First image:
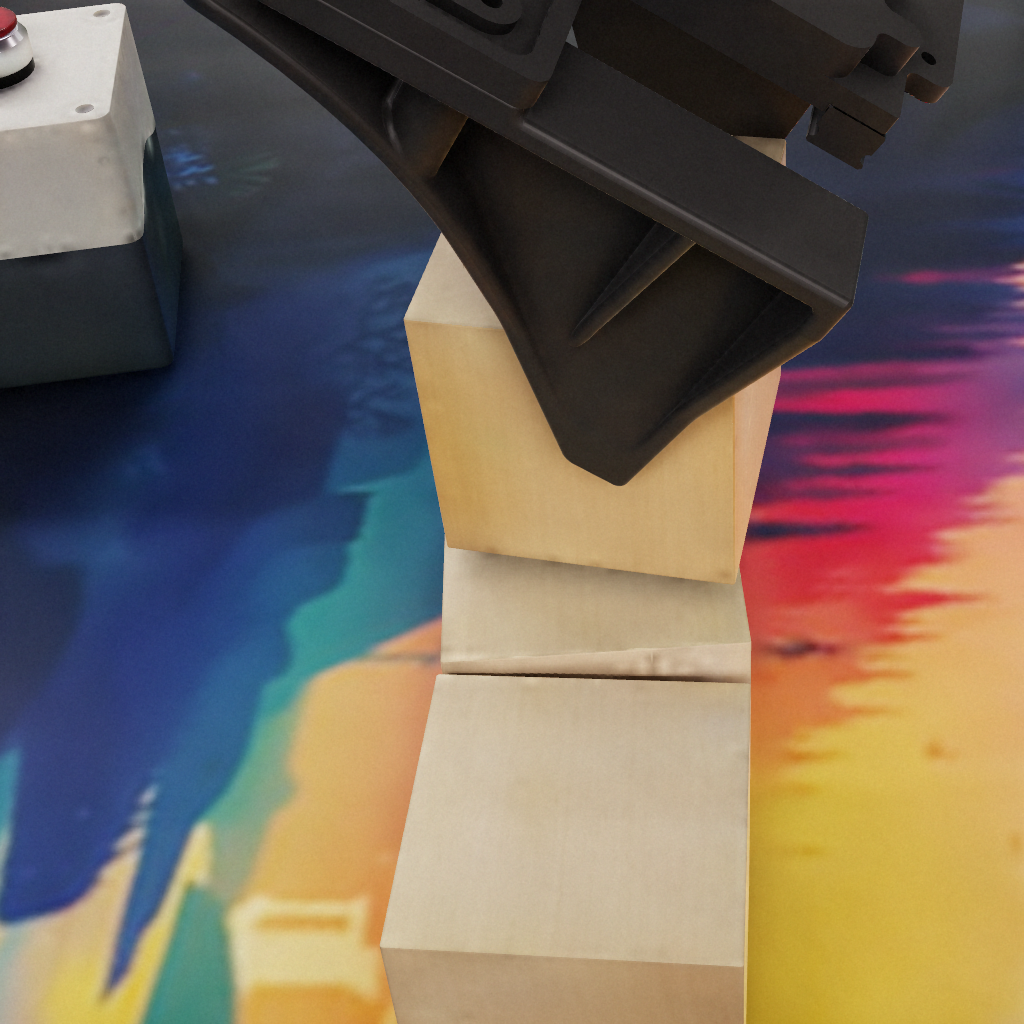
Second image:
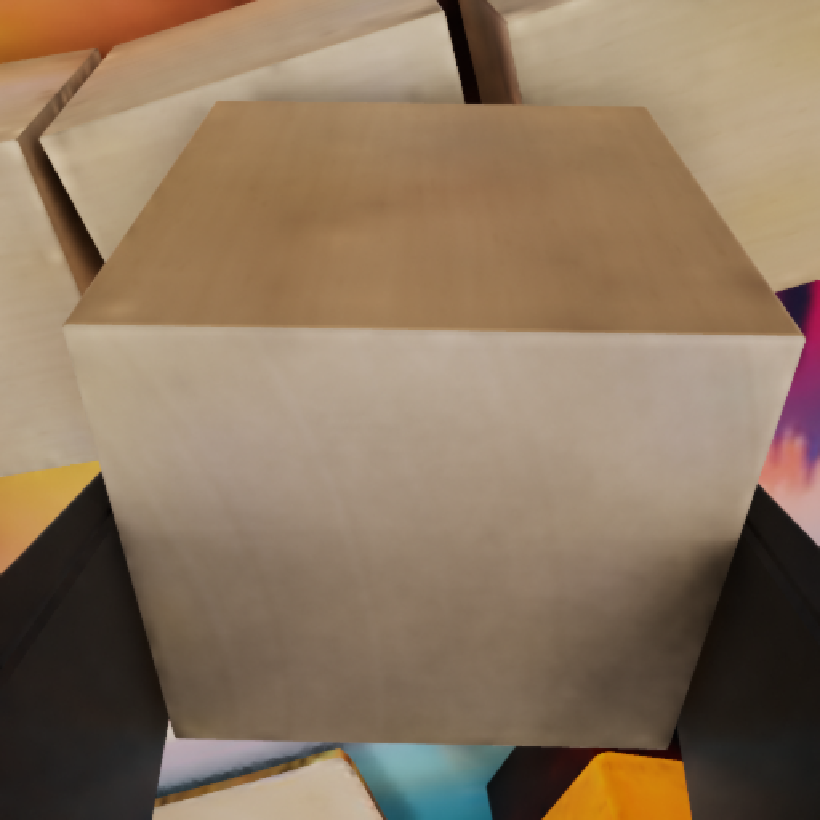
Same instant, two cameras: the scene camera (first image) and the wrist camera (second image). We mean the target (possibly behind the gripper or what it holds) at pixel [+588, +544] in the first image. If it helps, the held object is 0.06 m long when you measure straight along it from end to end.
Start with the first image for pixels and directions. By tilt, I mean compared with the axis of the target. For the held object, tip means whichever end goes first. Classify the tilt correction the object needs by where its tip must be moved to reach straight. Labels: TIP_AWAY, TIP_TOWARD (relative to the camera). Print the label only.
TIP_TOWARD
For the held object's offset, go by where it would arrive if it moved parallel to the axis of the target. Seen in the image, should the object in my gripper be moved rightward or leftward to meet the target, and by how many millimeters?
Leftward, 7.3 mm
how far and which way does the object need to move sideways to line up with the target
7.3 mm left
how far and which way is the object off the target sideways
7.3 mm right
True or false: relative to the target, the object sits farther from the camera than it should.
True
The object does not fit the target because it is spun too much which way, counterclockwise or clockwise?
clockwise
